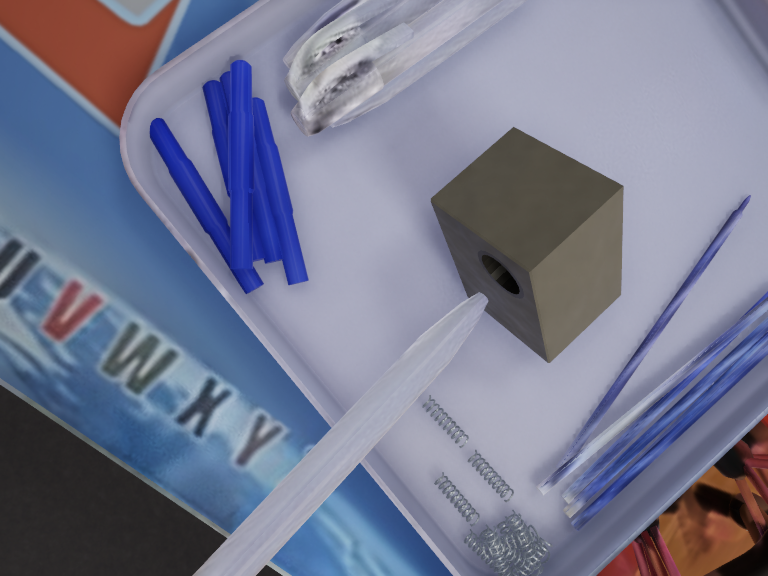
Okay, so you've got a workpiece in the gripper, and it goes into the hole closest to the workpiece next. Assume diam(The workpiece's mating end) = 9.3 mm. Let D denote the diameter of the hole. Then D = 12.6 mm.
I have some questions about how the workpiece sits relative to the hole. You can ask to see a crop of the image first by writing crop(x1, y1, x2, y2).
crop(390, 230, 560, 400)
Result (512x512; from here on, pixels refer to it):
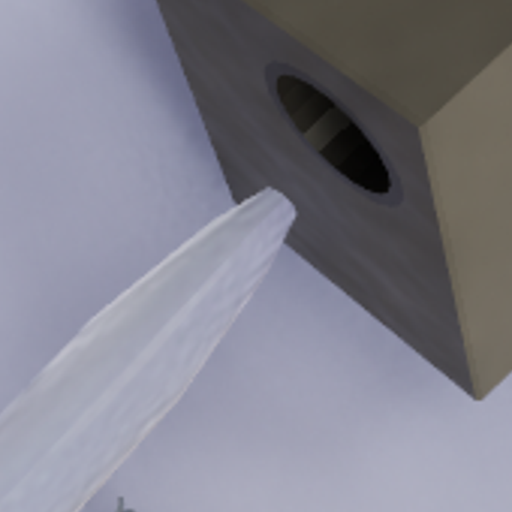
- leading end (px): (281, 201)
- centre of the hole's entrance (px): (332, 134)
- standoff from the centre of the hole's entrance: 5.7 mm
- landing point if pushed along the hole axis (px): (330, 156)
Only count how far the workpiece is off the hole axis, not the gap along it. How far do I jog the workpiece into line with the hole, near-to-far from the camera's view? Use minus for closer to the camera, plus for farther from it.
-4.5 mm
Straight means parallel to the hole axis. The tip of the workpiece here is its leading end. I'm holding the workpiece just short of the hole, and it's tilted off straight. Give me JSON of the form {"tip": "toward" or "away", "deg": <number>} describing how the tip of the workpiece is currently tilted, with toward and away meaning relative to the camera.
{"tip": "away", "deg": 4.8}
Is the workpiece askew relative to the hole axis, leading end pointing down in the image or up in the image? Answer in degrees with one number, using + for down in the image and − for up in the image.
-4.4
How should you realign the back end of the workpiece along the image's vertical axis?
Tilt it up
